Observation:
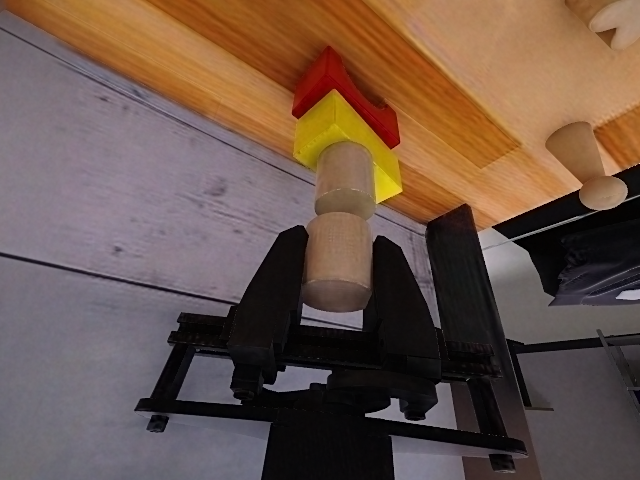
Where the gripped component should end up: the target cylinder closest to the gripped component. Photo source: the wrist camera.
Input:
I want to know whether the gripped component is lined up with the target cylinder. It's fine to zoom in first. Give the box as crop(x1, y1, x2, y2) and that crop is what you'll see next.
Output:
crop(230, 140, 420, 330)
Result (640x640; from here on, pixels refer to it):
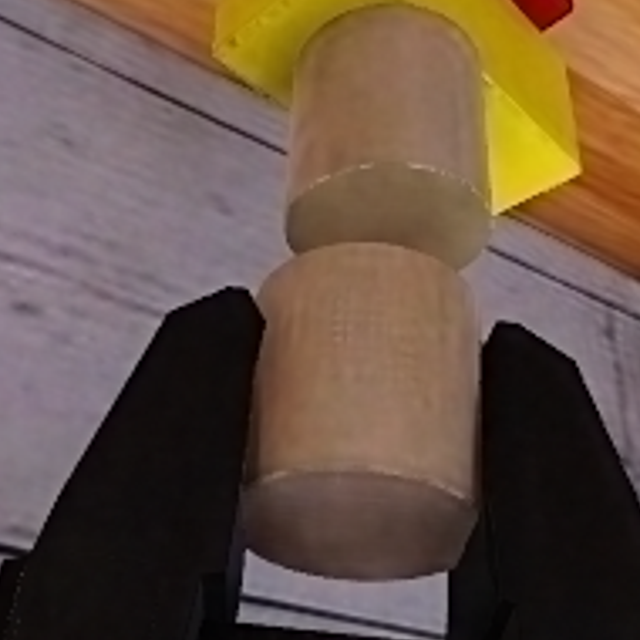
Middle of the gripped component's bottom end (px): [366, 316]
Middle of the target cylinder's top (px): [387, 233]
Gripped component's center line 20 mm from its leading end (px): [359, 452]
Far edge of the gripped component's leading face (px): [366, 379]
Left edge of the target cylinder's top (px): [282, 234]
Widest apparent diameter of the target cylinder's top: 210 px
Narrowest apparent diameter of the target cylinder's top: 126 px
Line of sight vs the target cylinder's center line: 53 degrees
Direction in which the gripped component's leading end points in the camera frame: [0.08, -0.80, 0.59]
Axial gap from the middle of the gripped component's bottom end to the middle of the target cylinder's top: 13 mm
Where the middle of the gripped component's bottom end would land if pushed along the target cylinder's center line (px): [367, 233]
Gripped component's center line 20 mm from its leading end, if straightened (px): [364, 460]
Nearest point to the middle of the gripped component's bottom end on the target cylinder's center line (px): [387, 316]
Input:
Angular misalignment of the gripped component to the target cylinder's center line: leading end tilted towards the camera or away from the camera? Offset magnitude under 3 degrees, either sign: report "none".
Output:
Away
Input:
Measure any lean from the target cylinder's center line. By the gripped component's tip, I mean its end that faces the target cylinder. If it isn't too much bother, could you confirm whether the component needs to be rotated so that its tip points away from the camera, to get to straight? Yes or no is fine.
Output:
No
